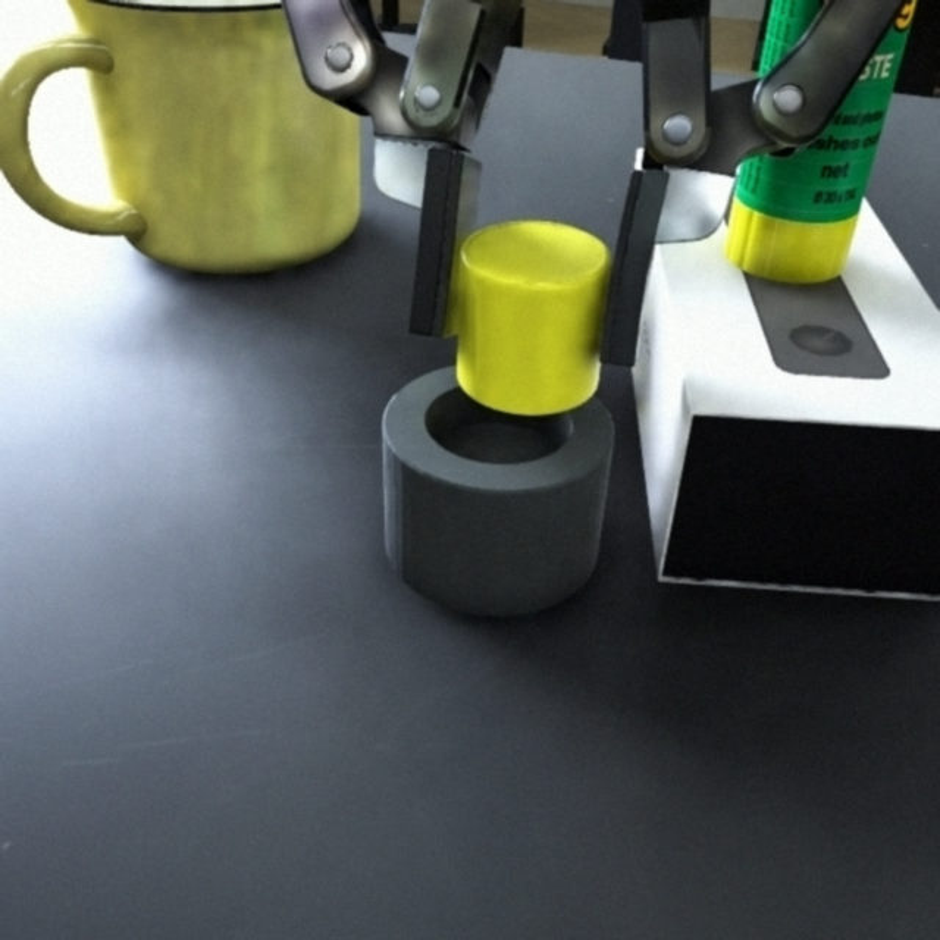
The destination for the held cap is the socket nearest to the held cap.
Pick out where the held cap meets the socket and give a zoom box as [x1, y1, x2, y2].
[320, 200, 650, 530]
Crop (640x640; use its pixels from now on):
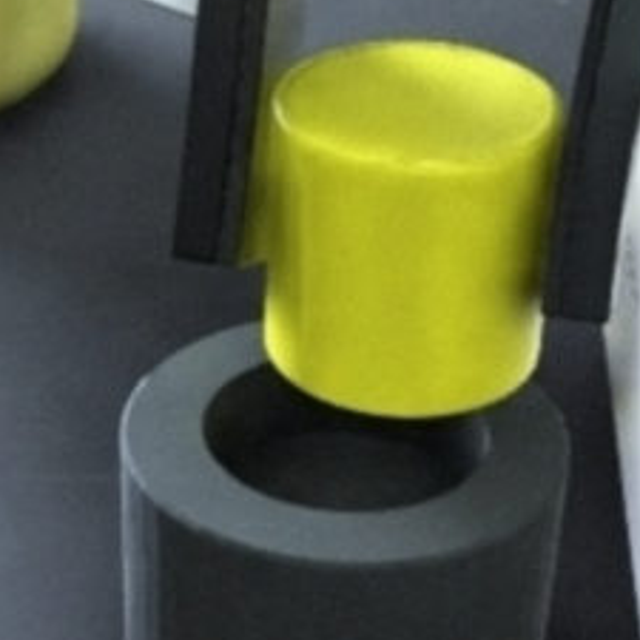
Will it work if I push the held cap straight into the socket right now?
No. Shift the held cap 5.5 mm left and 7.7 mm to the near side. Then guide it straight in.
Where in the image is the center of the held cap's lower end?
(401, 340)
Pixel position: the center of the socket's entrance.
(345, 427)
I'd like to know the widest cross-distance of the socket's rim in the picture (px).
287 px
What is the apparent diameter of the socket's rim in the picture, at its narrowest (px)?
159 px
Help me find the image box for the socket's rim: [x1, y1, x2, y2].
[202, 351, 489, 511]
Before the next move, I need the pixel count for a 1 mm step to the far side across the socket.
5.1
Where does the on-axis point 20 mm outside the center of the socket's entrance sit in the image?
(354, 267)
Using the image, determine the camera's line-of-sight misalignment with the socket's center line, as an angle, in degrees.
56°
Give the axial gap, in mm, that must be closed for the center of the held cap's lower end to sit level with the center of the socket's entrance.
6.8 mm
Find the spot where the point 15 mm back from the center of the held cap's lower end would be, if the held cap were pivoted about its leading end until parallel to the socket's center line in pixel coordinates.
(410, 219)
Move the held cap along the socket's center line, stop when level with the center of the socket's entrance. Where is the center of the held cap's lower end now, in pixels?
(397, 392)
